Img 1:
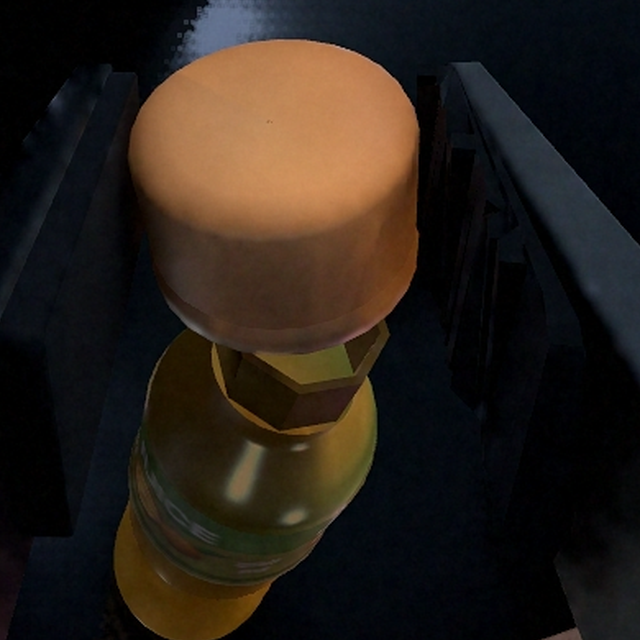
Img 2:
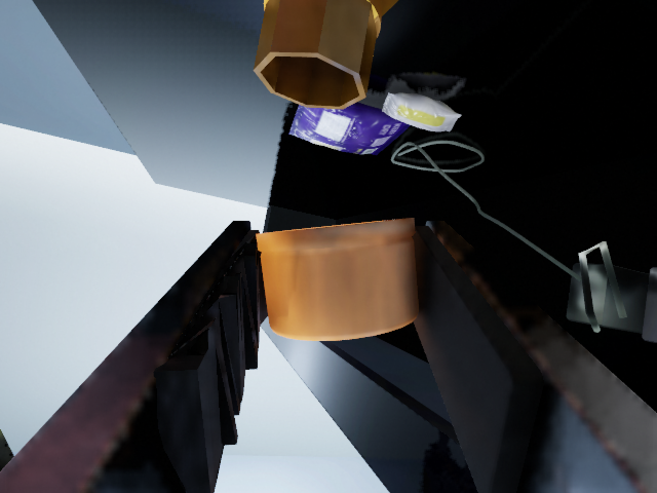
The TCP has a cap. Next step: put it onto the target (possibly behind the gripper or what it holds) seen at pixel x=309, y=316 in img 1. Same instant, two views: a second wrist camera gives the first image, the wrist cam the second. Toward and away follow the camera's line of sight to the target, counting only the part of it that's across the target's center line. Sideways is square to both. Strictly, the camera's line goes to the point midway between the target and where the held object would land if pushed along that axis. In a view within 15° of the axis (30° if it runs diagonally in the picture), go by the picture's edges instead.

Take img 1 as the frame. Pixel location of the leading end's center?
(283, 243)

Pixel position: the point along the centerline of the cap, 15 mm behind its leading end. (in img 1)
(272, 151)

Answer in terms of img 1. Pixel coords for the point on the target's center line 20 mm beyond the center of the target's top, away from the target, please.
(343, 247)

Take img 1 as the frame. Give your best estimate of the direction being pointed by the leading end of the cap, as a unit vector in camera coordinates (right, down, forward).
[0.13, 0.69, 0.72]

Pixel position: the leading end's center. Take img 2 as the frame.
(334, 225)

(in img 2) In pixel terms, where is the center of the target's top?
(310, 84)

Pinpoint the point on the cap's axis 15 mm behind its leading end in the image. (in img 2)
(342, 300)

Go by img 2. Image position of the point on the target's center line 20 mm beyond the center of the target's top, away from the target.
(294, 171)

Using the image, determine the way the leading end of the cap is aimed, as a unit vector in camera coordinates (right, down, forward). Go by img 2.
[-0.10, -0.99, -0.06]

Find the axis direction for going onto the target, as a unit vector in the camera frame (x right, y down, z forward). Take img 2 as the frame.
[0.17, -0.98, 0.06]

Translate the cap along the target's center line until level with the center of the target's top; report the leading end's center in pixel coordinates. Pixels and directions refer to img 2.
(361, 74)

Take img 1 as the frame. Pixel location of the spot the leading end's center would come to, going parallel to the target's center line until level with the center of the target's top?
(240, 357)

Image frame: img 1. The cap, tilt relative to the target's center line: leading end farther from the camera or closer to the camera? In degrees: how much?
Closer, 0.6°

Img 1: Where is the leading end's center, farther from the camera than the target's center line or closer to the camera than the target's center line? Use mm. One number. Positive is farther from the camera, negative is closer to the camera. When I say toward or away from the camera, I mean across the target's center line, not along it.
-11.4

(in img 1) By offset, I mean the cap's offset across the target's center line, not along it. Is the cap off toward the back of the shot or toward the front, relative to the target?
Toward the front

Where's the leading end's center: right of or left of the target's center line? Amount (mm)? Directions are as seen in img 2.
Right, 10.3 mm

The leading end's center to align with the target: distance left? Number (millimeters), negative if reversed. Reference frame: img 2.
10.3
